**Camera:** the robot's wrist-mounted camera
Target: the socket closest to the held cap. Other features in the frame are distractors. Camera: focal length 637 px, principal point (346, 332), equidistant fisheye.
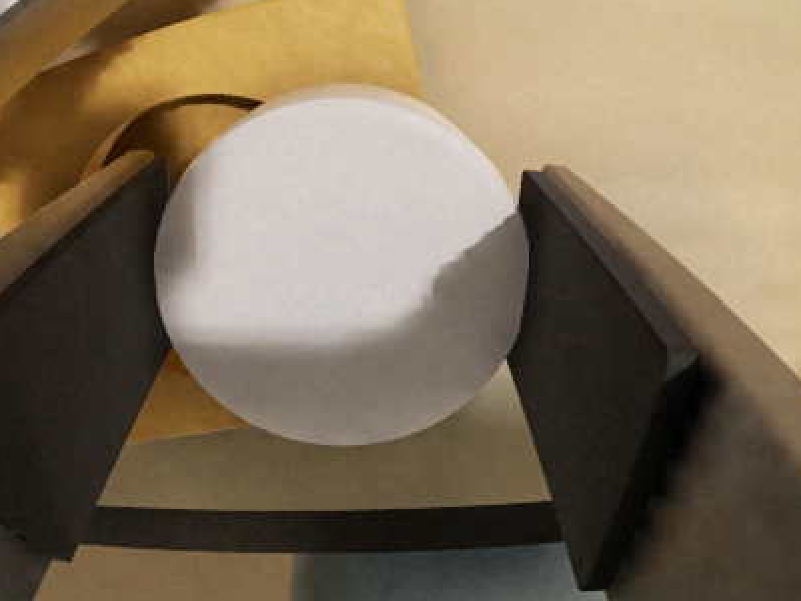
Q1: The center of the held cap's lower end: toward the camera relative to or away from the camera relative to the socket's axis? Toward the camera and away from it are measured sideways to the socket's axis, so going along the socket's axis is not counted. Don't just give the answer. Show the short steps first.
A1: Leading end at (343, 244), socket at (217, 252)
Gap along the axis ≈ 3.3 mm
Pushed straight in, it lands at (344, 237)
Its miss has a component of 49.4 px toward the camera
Scale that way ≈ 5.41 px/mm
Offset = 49.4 / 5.41 = 9.1 mm
=> toward
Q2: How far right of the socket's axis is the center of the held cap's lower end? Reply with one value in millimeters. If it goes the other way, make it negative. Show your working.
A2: Leading end at (343, 244), socket at (217, 252)
Gap along the axis ≈ 3.3 mm
Pushed straight in, it lands at (344, 237)
Its miss has a component of 117.6 px right
Scale that way ≈ 5.89 px/mm
Offset = 117.6 / 5.89 = 20.0 mm
=> 20.0
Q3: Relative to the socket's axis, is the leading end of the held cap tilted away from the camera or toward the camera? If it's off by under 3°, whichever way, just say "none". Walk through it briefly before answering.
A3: If it were straight, the held cap would be seen about 23° from end-on
It's seen about 19° from end-on
Its back end leans 23 - 19 = 4° toward the camera, so its leading end points away from the camera
=> away
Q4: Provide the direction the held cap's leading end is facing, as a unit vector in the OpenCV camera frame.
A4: [0.01, -0.45, 0.89]
